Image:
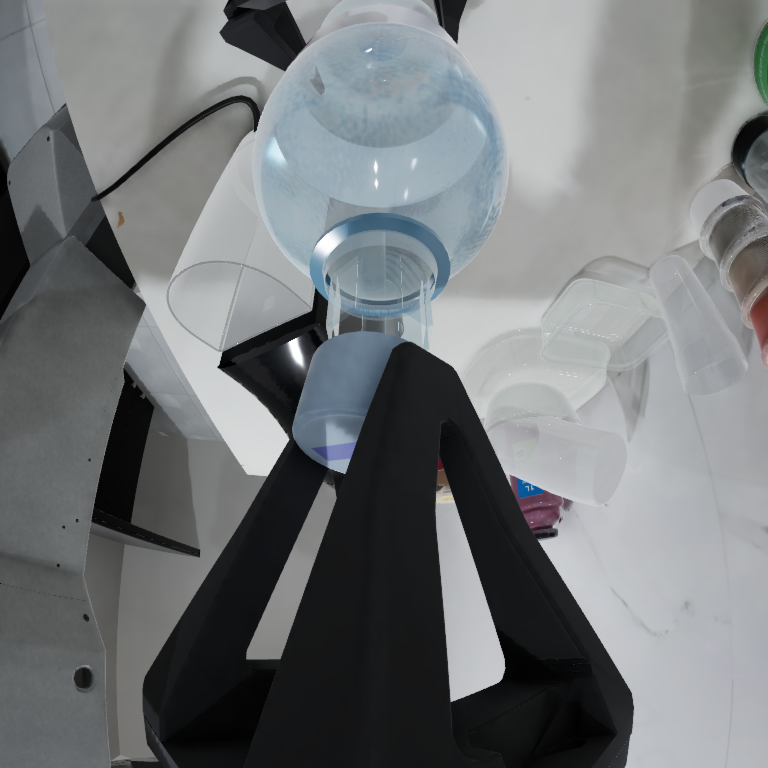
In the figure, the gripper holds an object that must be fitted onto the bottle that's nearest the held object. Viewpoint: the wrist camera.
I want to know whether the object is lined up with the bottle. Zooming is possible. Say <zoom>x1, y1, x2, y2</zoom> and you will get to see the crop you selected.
<zoom>220, 220, 460, 460</zoom>
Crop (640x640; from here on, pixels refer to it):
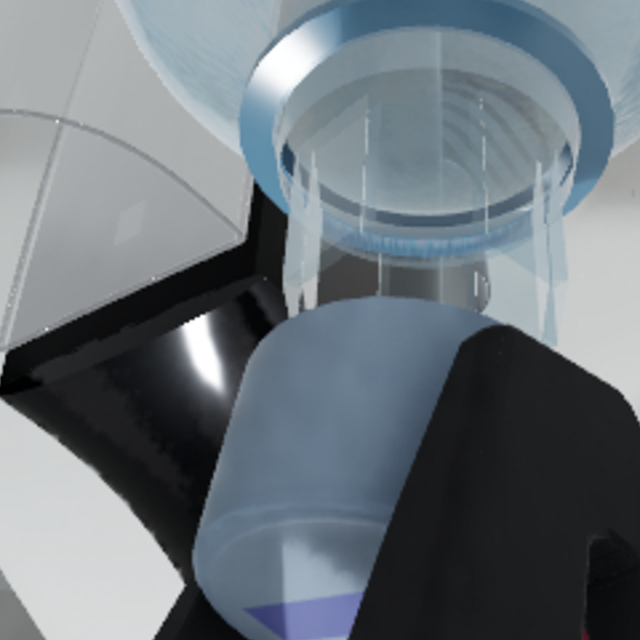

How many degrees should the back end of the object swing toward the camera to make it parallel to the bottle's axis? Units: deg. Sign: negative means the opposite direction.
-8

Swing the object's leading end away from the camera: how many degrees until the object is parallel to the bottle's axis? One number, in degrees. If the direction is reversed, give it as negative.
-8

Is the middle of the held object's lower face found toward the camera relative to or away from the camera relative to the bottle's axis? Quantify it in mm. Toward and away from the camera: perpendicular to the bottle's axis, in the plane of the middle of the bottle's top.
7 mm away

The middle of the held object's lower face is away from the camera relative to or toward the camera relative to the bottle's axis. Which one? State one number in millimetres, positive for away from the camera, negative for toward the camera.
7

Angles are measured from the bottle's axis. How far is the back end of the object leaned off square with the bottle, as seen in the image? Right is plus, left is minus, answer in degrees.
-9°

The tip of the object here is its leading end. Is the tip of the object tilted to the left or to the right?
The tip is tilted to the right.

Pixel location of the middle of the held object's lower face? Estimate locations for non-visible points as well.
(416, 424)

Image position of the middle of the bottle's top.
(425, 314)

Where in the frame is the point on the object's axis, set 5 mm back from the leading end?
(406, 475)

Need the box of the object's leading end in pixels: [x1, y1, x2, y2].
[243, 296, 596, 523]

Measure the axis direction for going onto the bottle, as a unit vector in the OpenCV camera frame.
[0.00, -0.87, 0.49]

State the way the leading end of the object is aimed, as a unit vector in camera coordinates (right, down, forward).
[0.15, -0.79, 0.60]

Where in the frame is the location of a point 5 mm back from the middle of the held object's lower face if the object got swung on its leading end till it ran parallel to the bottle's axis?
(416, 480)

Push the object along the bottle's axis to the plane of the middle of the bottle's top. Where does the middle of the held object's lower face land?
(417, 364)
